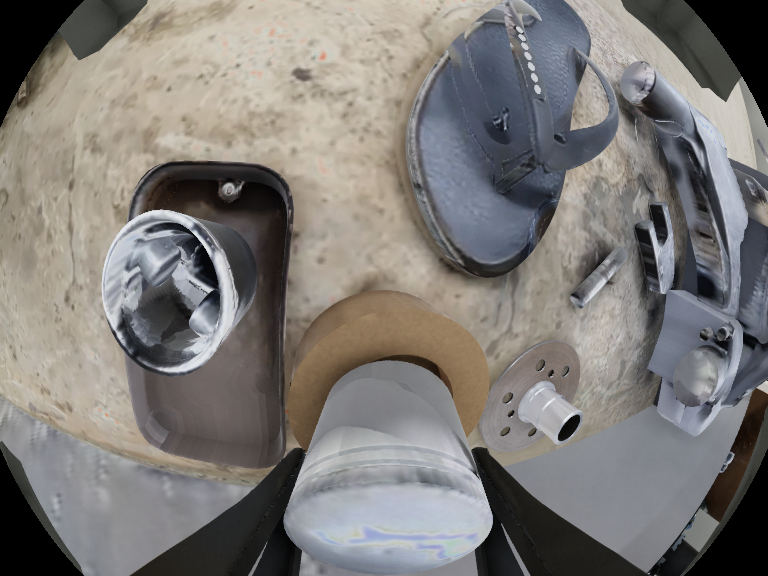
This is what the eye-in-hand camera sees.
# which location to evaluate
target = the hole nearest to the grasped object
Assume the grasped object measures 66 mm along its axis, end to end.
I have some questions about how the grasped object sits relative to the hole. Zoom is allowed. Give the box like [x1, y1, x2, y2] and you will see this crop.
[220, 186, 610, 576]
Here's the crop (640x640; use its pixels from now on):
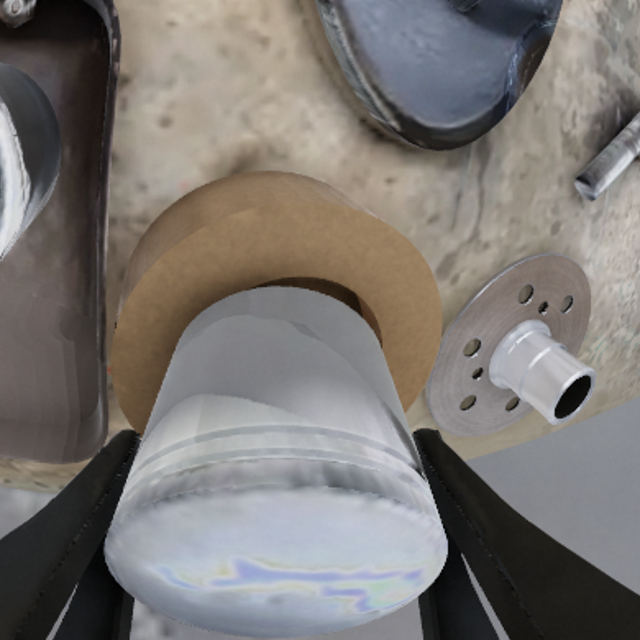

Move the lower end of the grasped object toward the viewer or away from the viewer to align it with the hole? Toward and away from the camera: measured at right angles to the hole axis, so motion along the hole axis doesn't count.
Away

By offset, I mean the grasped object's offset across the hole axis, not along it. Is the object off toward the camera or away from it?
toward

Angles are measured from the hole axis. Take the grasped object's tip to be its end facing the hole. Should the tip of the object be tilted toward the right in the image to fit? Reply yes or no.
no

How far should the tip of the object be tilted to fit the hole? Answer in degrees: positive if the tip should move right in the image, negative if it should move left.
-12°

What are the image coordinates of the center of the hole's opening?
x=289, y=370

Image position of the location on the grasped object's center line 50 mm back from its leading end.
x=280, y=536

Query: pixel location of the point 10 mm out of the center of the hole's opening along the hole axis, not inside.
x=298, y=390

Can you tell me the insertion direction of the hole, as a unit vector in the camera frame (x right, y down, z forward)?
[-0.21, -0.19, 0.96]

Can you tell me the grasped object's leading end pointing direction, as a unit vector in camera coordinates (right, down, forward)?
[0.01, -0.21, 0.98]

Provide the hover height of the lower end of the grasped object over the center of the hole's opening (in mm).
8 mm

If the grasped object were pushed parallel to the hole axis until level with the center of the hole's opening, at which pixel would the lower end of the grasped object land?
x=271, y=364

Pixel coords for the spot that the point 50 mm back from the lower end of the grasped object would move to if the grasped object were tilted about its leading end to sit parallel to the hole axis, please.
x=337, y=526
